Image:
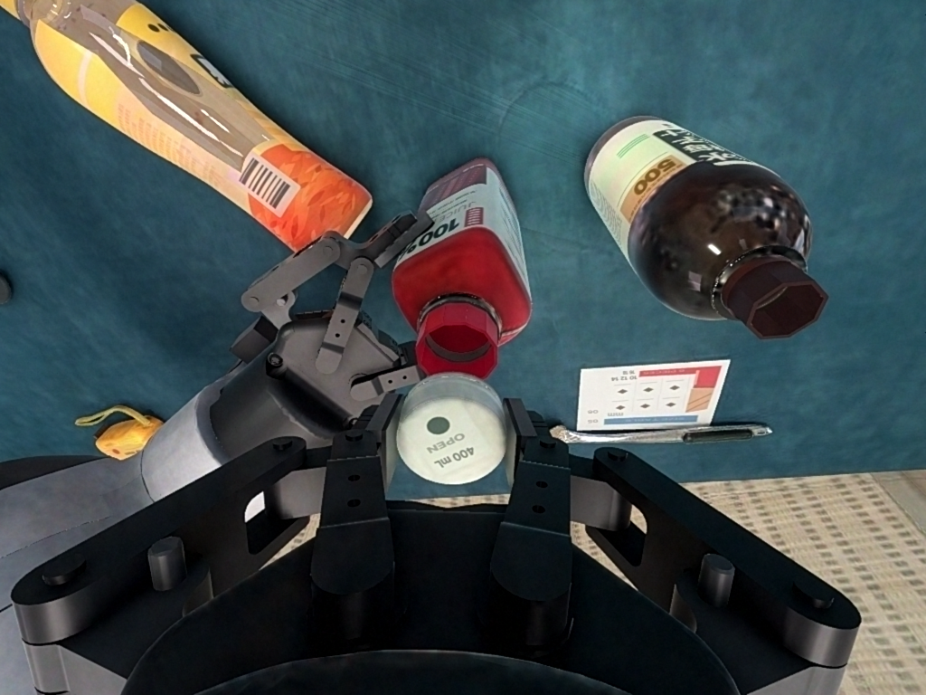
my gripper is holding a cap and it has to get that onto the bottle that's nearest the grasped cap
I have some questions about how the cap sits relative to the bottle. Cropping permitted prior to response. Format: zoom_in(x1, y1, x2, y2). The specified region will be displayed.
zoom_in(370, 260, 610, 500)
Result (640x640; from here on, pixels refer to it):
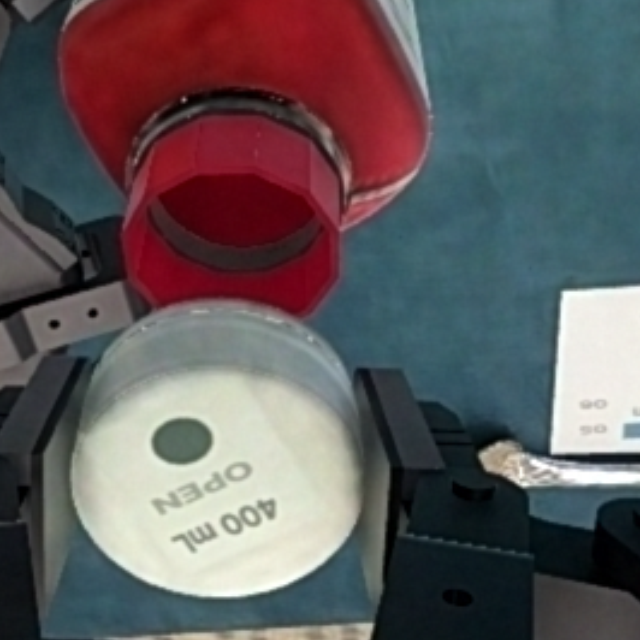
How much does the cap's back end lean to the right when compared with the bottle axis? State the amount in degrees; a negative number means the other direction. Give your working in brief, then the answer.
Leading end at (221, 413)
10 mm back along its center line: (219, 455)
If it were straight, that would be at (216, 465)
The difference has a component of 1.8 px to the right
At about 7.02 px/mm, that's 1.8 / 7.02 = 0.3 mm
Its back end leans asin(0.3 / 10) = 2° that way, so its leading end points to the left
Final answer: 2
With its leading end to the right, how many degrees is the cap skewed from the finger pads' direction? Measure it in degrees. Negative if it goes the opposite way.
0
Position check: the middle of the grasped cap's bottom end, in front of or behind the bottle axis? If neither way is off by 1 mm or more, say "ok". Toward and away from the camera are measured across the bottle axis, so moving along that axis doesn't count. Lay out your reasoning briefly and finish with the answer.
Leading end at (221, 413), bottle at (231, 256)
Gap along the axis ≈ 19.8 mm
Pushed straight on, it lands at (229, 324)
Its miss has a component of 68.1 px away from the viewer
Scale that way ≈ 4.68 px/mm
Offset = 68.1 / 4.68 = 14.6 mm
Final answer: behind
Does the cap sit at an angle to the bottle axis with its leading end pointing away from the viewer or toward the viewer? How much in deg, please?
12° away
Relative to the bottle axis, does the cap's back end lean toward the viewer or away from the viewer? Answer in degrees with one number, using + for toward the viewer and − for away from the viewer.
12
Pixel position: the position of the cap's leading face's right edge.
(354, 423)
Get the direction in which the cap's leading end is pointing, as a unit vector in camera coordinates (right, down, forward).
[0.01, -0.44, 0.90]
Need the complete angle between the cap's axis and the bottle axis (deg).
12
